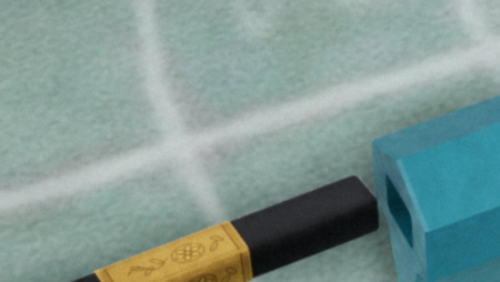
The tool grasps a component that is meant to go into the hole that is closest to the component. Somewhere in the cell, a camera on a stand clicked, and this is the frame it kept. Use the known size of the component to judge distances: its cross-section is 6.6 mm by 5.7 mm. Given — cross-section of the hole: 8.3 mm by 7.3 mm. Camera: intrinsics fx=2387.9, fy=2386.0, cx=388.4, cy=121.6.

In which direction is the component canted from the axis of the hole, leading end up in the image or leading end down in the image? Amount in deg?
Up, 1.2°
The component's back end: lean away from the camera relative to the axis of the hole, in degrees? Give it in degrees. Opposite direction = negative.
-5.0
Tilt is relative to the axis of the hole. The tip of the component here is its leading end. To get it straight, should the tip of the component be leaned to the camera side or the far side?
Lean it 5.0° to the camera side.
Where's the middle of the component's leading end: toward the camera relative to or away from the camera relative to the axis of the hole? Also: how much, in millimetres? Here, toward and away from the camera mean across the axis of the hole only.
Toward, 0.9 mm
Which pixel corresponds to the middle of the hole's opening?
[399, 211]
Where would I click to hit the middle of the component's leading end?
[369, 200]
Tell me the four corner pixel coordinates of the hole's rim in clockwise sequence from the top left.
[385, 170], [411, 215], [413, 252], [387, 207]
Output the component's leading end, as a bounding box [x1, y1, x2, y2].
[357, 170, 382, 231]
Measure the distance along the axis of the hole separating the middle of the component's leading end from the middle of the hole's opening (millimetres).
3.4 mm
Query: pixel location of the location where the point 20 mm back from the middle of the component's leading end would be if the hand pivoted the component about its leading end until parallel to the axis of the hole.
[222, 253]
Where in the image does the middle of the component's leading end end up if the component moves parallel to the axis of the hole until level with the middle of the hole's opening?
[394, 192]
